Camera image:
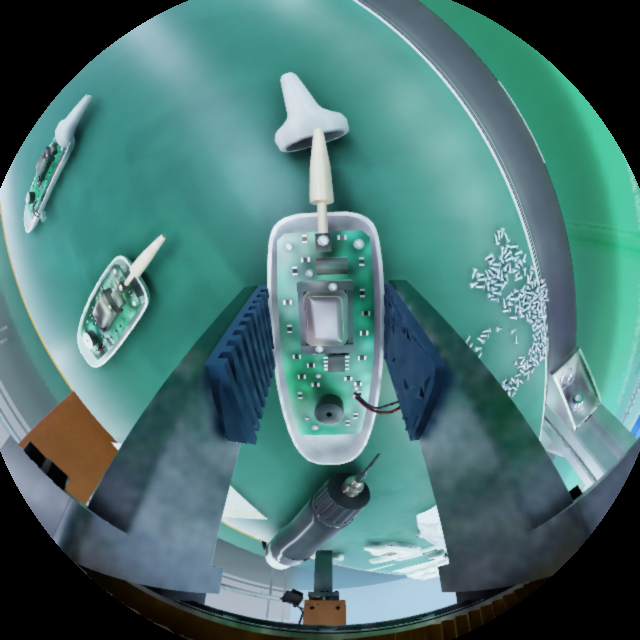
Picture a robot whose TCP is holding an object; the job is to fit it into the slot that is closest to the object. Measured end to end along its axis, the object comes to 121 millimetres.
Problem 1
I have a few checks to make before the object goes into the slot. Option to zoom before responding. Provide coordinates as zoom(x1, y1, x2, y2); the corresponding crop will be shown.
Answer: zoom(250, 50, 430, 230)
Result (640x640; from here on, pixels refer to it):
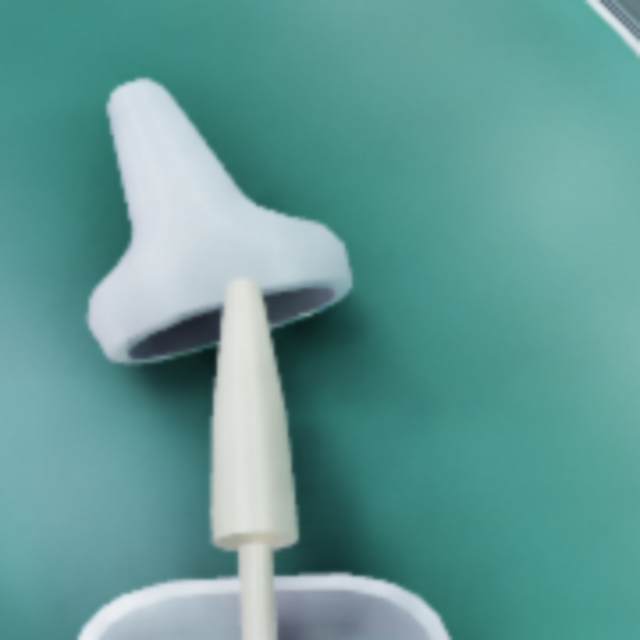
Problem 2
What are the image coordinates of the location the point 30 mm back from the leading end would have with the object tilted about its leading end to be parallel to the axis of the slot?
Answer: [357, 595]
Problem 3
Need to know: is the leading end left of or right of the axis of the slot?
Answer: right
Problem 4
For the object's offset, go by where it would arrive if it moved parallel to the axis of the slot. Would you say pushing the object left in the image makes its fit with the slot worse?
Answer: No
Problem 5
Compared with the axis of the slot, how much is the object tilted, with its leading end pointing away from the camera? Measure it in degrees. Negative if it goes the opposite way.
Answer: 9.0
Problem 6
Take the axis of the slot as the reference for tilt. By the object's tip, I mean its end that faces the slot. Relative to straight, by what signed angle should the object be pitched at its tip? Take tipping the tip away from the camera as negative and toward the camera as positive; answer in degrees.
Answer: +9.0°
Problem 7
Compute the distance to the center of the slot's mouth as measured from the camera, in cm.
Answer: 9.3 cm
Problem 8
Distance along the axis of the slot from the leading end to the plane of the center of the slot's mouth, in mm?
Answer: 2.5 mm
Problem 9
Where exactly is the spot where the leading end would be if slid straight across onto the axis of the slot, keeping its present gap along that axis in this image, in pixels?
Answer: [240, 341]
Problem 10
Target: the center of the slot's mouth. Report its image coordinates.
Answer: [232, 321]
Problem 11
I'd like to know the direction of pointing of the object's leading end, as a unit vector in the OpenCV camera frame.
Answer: [-0.04, -0.97, -0.23]
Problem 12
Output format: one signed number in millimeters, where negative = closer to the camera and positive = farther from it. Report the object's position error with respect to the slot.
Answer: -13.6
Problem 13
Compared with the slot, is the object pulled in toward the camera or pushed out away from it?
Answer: Pulled in
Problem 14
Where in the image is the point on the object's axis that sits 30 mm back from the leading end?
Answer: [257, 607]
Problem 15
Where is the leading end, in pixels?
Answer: [242, 286]
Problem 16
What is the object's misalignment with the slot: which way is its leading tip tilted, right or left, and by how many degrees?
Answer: Right, 15.1 degrees
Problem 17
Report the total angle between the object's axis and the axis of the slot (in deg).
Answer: 17.5 degrees
